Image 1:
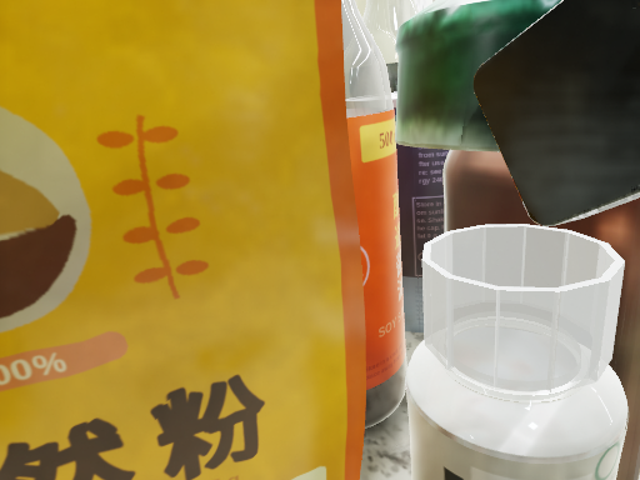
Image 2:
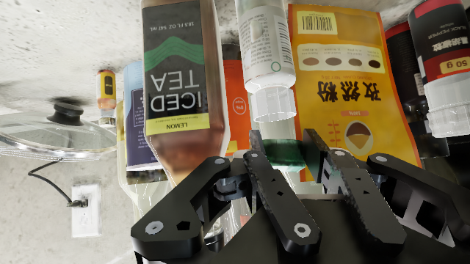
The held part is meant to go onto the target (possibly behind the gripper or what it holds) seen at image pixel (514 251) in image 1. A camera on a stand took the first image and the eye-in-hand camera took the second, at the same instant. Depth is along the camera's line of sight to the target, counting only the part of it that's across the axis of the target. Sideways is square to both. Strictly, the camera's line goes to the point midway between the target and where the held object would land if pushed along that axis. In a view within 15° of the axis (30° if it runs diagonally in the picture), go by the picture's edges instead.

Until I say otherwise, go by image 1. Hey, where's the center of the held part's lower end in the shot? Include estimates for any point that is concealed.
[509, 147]
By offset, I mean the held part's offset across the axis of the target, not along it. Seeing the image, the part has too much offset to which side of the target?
The left
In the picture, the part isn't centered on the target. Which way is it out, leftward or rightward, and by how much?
Leftward, 2 mm
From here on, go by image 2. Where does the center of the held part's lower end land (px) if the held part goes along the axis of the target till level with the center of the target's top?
[274, 117]
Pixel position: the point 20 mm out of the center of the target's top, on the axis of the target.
[277, 142]
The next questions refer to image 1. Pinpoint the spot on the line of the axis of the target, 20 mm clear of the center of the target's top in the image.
[519, 142]
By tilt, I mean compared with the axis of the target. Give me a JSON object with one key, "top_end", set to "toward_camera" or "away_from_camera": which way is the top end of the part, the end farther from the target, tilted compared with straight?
{"top_end": "away_from_camera"}
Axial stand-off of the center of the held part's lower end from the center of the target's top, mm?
19 mm
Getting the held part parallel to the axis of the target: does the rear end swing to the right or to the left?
left
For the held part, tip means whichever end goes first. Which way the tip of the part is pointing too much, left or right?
It points too much to the left.
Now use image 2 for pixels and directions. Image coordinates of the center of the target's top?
[274, 117]
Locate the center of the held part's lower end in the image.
[278, 141]
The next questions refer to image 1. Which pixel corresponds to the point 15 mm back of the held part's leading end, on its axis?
[519, 53]
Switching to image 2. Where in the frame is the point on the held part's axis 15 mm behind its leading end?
[278, 161]
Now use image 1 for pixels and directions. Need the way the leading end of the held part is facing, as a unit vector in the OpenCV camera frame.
[0.00, 0.97, 0.26]
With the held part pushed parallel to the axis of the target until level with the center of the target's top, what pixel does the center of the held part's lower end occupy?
[505, 250]
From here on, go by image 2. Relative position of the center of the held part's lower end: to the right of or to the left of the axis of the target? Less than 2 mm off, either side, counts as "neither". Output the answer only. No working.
neither
